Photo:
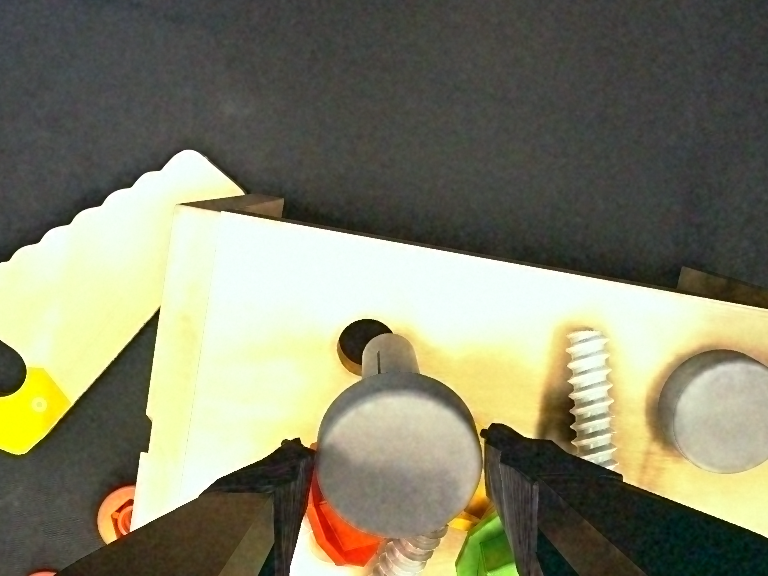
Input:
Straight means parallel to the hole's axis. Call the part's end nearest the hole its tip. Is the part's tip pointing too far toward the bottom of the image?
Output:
No
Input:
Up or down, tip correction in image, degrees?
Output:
Down 8°
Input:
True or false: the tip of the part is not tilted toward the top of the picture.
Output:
False
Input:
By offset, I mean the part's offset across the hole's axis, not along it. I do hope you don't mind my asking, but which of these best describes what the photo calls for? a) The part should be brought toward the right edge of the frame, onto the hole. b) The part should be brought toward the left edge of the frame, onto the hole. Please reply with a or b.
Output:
b
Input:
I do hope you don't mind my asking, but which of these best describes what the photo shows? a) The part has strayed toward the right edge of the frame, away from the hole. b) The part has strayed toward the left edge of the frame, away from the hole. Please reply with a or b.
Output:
a
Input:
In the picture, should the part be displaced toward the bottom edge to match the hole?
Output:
No
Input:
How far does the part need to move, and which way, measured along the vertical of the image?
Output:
1.1 mm toward the top
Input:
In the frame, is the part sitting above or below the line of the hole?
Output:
Below
